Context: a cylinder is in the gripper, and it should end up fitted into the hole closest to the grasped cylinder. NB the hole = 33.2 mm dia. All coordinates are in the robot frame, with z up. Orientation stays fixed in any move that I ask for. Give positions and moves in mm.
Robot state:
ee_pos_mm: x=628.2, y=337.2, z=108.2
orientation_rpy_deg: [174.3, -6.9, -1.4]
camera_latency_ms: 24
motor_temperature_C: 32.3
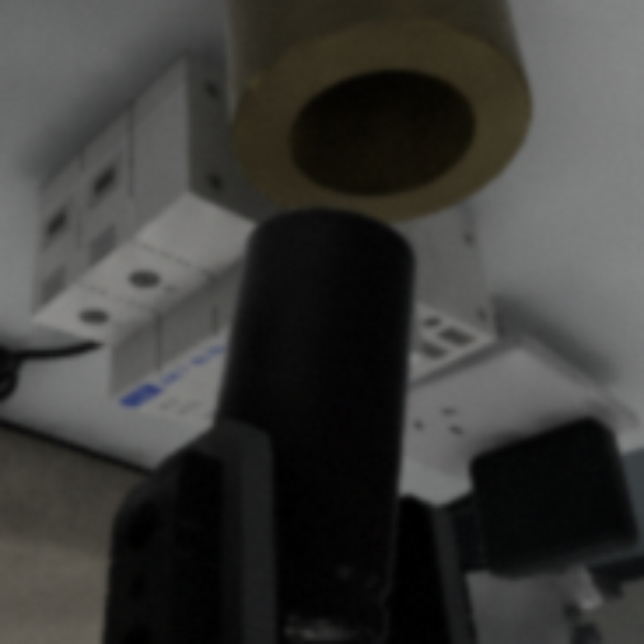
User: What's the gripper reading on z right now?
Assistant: 108.2

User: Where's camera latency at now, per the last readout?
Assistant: 24 ms
